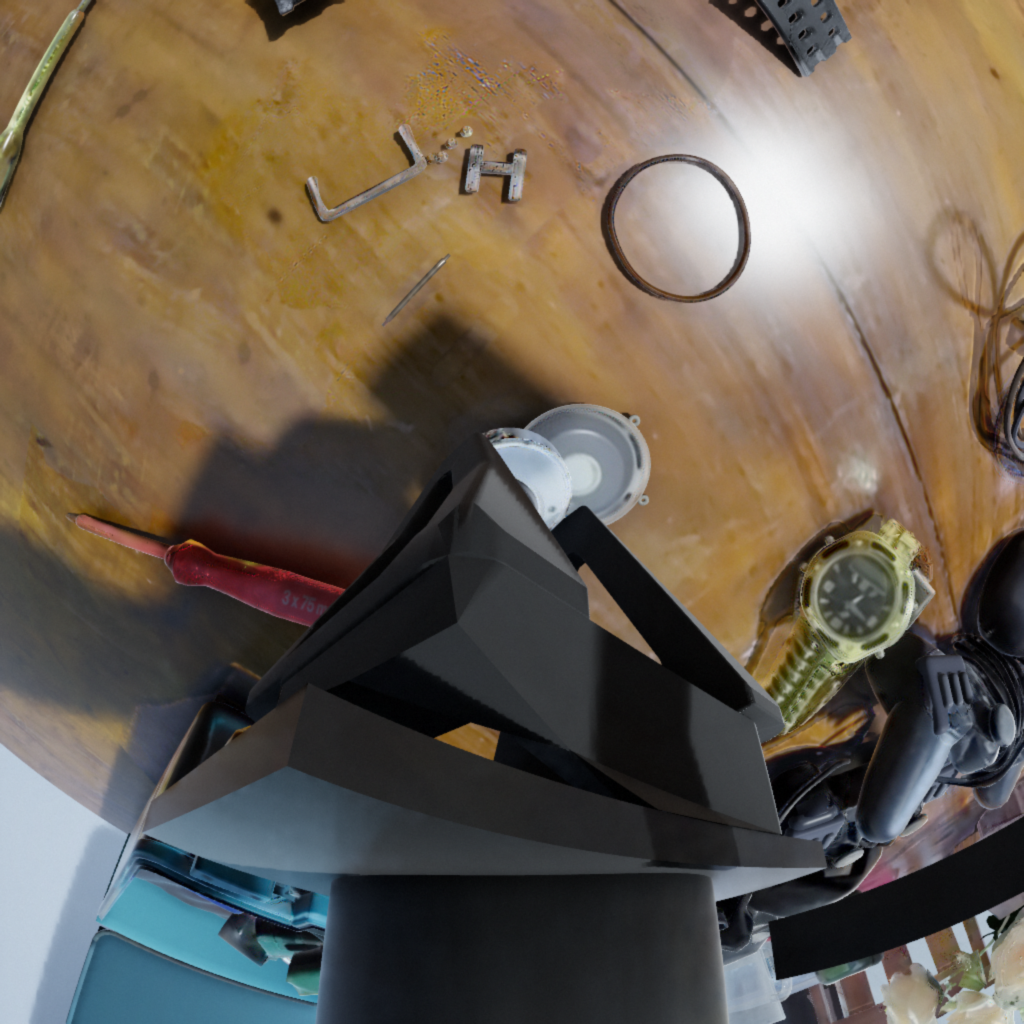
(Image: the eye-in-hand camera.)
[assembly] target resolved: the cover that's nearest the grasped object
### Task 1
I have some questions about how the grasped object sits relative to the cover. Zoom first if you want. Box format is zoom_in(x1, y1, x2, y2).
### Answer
zoom_in(270, 260, 700, 690)
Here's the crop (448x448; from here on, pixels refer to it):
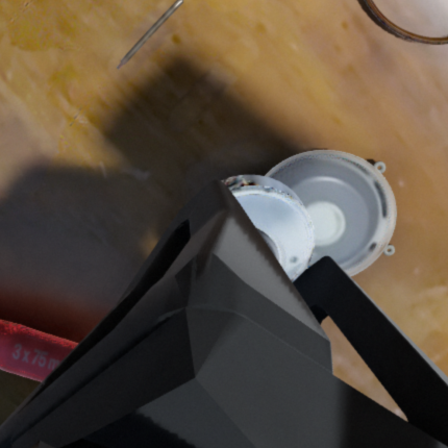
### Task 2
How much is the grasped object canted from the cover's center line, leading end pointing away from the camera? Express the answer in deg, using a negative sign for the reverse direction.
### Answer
-4
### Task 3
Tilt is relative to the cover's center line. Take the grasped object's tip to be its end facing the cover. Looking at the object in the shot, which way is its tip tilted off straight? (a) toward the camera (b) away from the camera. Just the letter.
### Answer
a
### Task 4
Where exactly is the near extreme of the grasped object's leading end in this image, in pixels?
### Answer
(233, 176)
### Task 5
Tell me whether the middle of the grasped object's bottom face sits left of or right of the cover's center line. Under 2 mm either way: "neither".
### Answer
Left
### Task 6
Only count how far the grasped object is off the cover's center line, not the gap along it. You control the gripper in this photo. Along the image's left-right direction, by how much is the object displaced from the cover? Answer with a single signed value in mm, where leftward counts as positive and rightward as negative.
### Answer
+20.5 mm
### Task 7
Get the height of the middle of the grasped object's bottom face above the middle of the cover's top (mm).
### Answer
3.9 mm
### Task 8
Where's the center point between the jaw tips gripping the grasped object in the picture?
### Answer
(259, 235)
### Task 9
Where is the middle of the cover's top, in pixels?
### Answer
(320, 226)
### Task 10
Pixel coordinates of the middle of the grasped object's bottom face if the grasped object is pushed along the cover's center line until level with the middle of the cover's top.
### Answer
(245, 228)
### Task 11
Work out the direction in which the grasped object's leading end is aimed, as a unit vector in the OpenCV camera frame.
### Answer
[-0.16, -0.51, 0.84]
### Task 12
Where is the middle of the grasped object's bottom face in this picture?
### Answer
(245, 234)
